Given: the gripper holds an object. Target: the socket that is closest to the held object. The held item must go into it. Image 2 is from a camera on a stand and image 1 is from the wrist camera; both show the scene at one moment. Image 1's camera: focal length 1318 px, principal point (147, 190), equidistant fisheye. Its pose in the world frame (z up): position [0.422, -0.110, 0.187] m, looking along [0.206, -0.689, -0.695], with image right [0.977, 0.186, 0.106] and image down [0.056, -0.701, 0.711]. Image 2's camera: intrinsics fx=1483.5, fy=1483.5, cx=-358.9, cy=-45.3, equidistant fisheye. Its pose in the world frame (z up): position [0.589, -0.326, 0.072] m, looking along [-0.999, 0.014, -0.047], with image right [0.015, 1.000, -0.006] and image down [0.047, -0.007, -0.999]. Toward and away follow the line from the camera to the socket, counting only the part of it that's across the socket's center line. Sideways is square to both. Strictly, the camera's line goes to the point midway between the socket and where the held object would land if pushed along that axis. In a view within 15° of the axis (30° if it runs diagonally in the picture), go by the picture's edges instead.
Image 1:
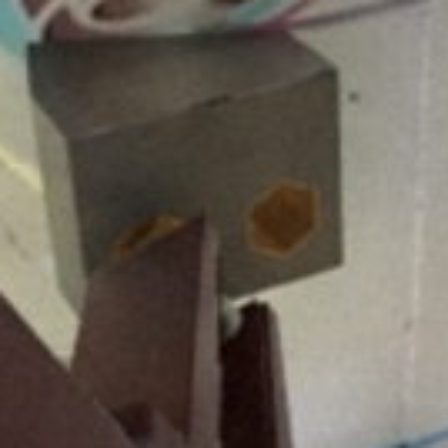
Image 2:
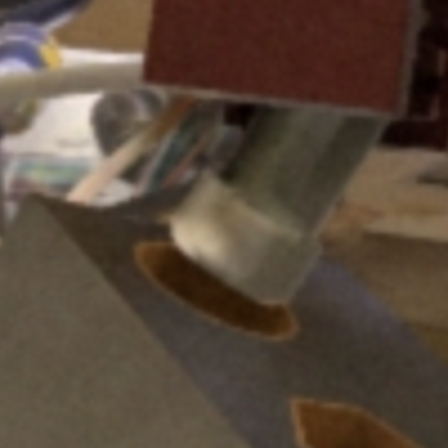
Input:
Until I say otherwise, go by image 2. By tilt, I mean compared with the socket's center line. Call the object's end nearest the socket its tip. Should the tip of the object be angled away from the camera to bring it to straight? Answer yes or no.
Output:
yes
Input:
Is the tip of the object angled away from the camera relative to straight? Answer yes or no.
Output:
no
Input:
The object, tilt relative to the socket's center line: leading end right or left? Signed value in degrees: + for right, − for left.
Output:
-6
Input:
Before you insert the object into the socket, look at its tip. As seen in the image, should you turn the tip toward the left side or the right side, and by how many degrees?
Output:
The right side, 6 degrees
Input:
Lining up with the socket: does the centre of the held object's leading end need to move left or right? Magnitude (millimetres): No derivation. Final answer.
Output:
0 mm
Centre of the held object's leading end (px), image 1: (161, 264)
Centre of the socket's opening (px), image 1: (155, 257)
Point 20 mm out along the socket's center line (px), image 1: (201, 315)
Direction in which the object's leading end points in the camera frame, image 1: [-0.31, -0.27, 0.91]
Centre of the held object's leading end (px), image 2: (224, 271)
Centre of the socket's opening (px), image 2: (217, 289)
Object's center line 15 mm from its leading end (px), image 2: (319, 123)
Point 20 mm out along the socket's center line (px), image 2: (319, 83)
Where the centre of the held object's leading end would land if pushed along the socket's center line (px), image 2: (214, 289)
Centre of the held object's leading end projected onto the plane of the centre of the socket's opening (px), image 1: (157, 259)
